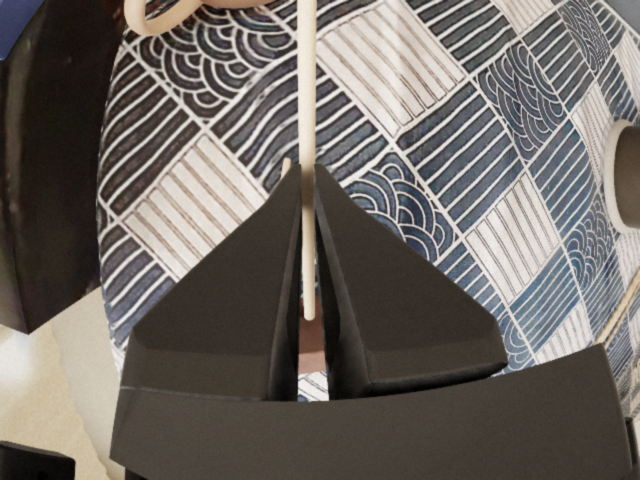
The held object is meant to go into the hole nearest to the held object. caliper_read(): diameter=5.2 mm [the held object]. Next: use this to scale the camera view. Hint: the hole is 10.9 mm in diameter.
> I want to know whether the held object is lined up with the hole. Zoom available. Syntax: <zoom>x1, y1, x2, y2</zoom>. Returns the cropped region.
<zoom>250, 260, 350, 360</zoom>
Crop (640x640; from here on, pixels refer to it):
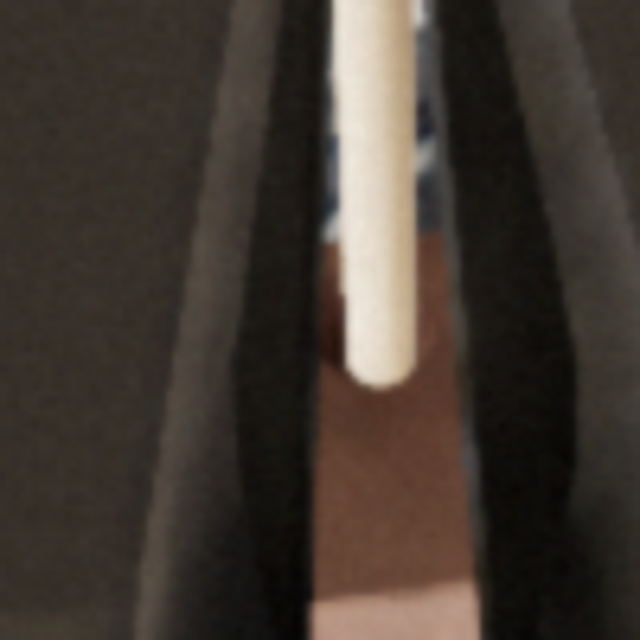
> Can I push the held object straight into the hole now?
No. Swing the held object's rear end 9° to the right, pivoting on its leading end. Shift the held object 6.9 mm away from the viewer. Then guide it straight in.
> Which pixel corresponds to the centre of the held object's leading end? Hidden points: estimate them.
[381, 363]
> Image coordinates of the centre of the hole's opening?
[367, 325]
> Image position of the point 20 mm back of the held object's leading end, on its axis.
[377, 190]
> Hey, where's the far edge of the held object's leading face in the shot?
[387, 336]
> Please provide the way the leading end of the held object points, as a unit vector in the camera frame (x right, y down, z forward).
[-0.01, 0.78, 0.62]
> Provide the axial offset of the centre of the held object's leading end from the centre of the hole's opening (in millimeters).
4.6
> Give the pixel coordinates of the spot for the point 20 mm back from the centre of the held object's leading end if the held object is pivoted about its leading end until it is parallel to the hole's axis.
[422, 194]
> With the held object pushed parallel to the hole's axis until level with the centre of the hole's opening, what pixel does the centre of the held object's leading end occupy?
[372, 397]
